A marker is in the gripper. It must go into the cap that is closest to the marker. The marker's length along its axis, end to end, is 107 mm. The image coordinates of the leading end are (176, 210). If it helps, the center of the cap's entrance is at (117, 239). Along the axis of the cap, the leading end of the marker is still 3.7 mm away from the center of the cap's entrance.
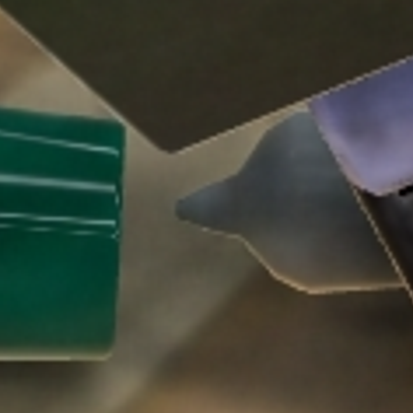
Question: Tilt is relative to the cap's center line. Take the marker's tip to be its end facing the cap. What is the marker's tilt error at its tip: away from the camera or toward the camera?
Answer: The tip is off by 4.3° away from the camera.
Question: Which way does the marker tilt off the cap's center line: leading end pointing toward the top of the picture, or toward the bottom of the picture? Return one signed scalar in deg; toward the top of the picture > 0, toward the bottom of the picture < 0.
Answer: -7.1
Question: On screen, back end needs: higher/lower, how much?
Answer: Lower, 7.1°
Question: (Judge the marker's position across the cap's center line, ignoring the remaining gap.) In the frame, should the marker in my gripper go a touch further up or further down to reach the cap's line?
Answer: down
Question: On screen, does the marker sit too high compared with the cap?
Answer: Yes
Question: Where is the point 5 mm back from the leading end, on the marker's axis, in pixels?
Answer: (253, 204)
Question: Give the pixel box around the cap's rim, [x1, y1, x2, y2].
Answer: [112, 132, 122, 347]
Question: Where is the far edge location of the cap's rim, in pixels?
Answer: (116, 239)
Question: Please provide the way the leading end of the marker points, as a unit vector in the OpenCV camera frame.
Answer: [-0.99, 0.08, 0.08]
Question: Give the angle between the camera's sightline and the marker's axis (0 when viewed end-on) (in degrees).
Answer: 87.5
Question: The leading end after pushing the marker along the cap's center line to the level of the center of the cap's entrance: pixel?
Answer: (119, 207)
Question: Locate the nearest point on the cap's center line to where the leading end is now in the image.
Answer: (174, 242)
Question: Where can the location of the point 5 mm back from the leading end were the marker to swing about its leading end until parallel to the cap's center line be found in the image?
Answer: (253, 214)
